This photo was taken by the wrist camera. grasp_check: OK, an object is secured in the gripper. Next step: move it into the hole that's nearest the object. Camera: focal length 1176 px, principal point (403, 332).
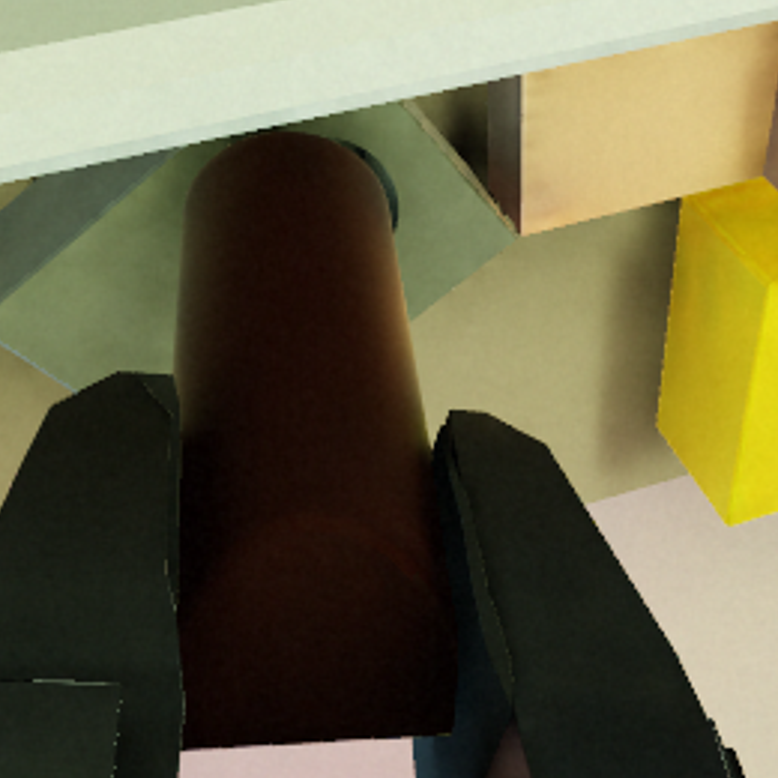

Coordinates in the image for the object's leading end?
(286, 218)
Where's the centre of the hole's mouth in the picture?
(301, 226)
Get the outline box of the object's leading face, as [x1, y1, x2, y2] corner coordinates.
[182, 128, 388, 299]
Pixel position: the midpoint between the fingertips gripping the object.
(298, 470)
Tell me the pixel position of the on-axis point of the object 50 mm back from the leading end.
(302, 504)
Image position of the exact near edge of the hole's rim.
(265, 146)
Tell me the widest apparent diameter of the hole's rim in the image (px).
204 px
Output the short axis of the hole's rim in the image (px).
166 px
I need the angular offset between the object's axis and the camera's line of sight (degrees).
34.1°
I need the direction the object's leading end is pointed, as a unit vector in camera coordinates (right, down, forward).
[-0.11, -0.64, 0.76]
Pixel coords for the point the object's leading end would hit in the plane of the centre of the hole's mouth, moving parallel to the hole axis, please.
(276, 194)
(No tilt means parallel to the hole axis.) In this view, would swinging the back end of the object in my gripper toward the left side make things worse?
Yes
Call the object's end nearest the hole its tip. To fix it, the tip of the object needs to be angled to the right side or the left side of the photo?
It needs to be angled to the left side.
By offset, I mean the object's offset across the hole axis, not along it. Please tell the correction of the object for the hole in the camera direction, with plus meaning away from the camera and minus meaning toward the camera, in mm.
+6.6 mm
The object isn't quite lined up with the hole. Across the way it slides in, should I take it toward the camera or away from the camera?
away
